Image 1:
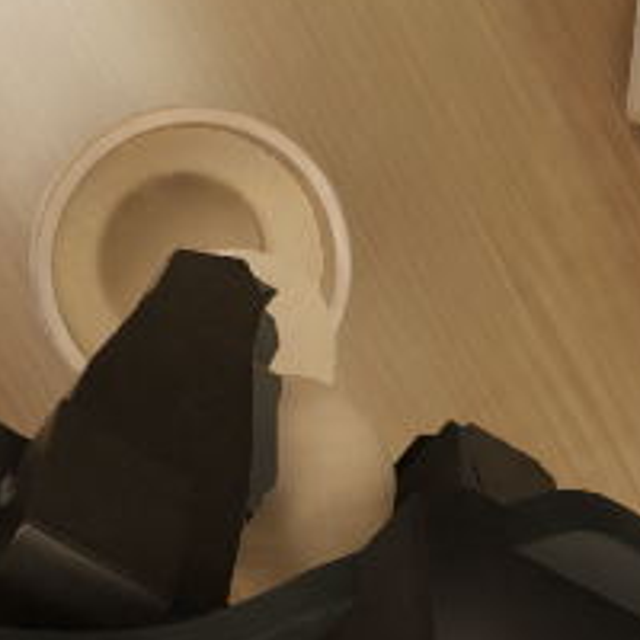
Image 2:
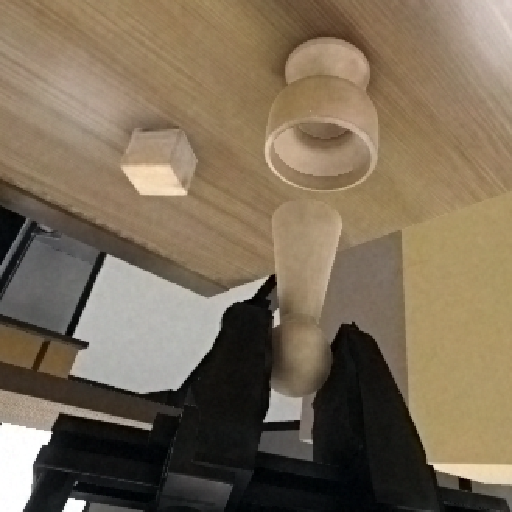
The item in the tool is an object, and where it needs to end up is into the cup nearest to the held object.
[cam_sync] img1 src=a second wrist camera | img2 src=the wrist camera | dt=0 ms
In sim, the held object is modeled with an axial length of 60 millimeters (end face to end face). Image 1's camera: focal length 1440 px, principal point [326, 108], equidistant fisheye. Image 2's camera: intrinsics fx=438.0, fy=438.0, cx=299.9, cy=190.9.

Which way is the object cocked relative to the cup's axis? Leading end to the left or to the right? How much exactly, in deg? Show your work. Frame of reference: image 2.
Leading end at [307, 222]
50 mm back along its center line: [295, 359]
If it were straight, that would be at [291, 367]
The difference has a component of 3.6 px to the right
At about 3.54 px/mm, that's 3.6 / 3.54 = 1.0 mm
Its tail end leans asin(1.0 / 50) = 1° that way, so its leading end points to the left
Answer: left, 1°
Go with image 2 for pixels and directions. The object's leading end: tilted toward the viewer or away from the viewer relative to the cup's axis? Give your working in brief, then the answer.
If it were straight, the object would be seen about 57° from end-on
It's seen about 49° from end-on
Its tail end leans 57 - 49 = 8° toward the viewer, so its leading end points away from the viewer
Answer: away
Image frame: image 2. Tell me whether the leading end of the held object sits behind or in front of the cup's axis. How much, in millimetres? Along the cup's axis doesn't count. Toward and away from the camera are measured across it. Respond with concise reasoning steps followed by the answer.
Leading end at [307, 222], cup at [320, 158]
Gap along the axis ≈ 36.6 mm
Pushed straight in, it lands at [315, 146]
Its miss has a component of 11.5 px toward the viewer
Scale that way ≈ 1.62 px/mm
Offset = 11.5 / 1.62 = 7.1 mm
Answer: in front, 7.1 mm
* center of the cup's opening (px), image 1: [195, 266]
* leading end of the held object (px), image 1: [234, 347]
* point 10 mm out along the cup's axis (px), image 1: [204, 271]
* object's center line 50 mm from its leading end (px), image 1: [283, 487]
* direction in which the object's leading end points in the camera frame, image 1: [-0.15, -0.09, 0.98]
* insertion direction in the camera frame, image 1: [-0.21, 0.04, 0.98]
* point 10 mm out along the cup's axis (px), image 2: [318, 177]
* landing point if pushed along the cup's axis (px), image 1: [197, 316]
